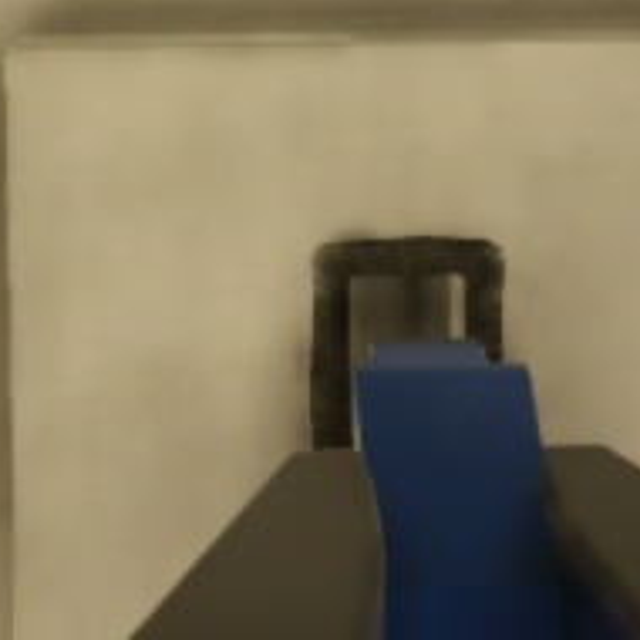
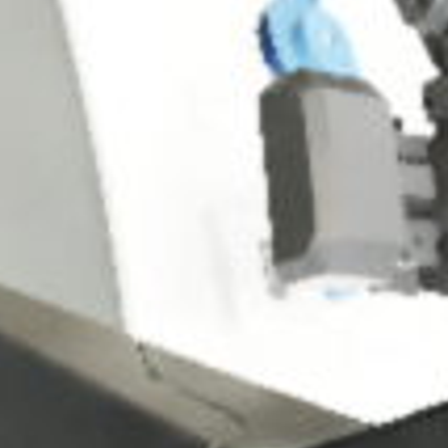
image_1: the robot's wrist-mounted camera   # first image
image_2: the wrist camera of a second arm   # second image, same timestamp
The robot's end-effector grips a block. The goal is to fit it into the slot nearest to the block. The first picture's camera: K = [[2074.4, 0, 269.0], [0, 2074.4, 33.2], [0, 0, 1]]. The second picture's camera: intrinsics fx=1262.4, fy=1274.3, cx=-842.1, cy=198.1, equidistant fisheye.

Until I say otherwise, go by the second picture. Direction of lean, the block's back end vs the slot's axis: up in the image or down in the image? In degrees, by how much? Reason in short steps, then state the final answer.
Leading end at (286, 266)
10 mm back along its center line: (302, 258)
If it were straight, that would be at (302, 256)
The difference has a component of 1.5 px down in the image
At about 2.57 px/mm, that's 1.5 / 2.57 = 0.6 mm
Its back end leans asin(0.6 / 10) = 3° that way, so its leading end points up in the image
Answer: Down, 3 degrees
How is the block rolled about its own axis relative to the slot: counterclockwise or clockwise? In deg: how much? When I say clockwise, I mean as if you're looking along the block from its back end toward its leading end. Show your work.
Across its leading end, its midline runs from (283, 244) to (290, 290)
Matched to the slot, that would run from (283, 244) to (290, 290)
So it's rolled about 0°
Answer: 0 degrees
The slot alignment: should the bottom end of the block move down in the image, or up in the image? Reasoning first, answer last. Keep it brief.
Leading end at (286, 266), slot at (273, 270)
Gap along the axis ≈ 7.6 mm
Pushed straight in, it lands at (275, 274)
Its miss has a component of 4.6 px down in the image
Scale that way ≈ 2.51 px/mm
Offset = 4.6 / 2.51 = 1.8 mm
Answer: Up
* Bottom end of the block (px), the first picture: (425, 490)
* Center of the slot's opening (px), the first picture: (408, 427)
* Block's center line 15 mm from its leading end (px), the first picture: (448, 589)
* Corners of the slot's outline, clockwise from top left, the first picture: (347, 274), (467, 273), (468, 578), (349, 579)
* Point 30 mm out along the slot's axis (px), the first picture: (454, 584)
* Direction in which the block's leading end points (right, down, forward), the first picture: [-0.01, -0.13, 0.99]
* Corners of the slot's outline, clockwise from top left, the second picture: (262, 246), (275, 247), (284, 294), (272, 293)
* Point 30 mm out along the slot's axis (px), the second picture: (319, 238)
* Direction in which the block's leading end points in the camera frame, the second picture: [0.09, 0.37, 0.92]
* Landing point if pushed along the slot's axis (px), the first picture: (415, 456)
